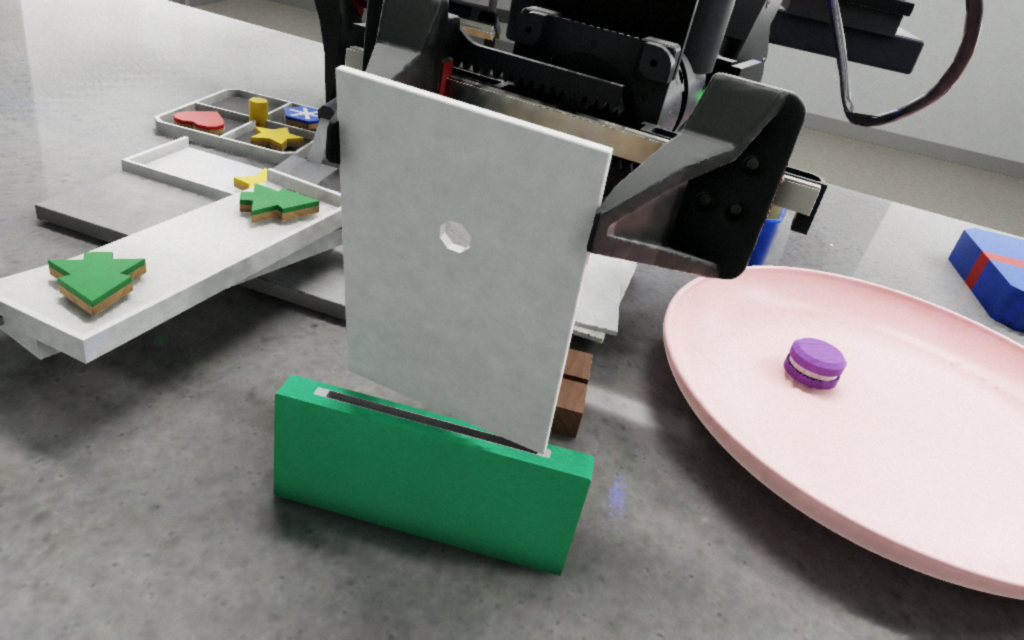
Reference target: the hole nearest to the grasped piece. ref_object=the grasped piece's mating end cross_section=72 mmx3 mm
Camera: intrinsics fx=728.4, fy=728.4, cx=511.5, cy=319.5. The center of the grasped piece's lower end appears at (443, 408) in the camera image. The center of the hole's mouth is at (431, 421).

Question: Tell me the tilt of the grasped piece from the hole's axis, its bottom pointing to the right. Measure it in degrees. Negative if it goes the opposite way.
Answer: 3
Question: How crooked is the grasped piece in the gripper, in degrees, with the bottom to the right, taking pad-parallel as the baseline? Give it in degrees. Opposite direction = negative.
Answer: 0
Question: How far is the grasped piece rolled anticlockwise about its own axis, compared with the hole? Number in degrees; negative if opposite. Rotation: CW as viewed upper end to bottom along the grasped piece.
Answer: -12
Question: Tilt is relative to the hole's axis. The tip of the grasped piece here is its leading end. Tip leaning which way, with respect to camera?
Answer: Away from the camera.
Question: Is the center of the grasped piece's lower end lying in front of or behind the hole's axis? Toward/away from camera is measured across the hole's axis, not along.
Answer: In front
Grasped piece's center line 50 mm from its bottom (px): (453, 287)
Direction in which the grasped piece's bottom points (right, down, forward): [-0.11, 0.76, 0.64]
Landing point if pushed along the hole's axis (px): (441, 425)
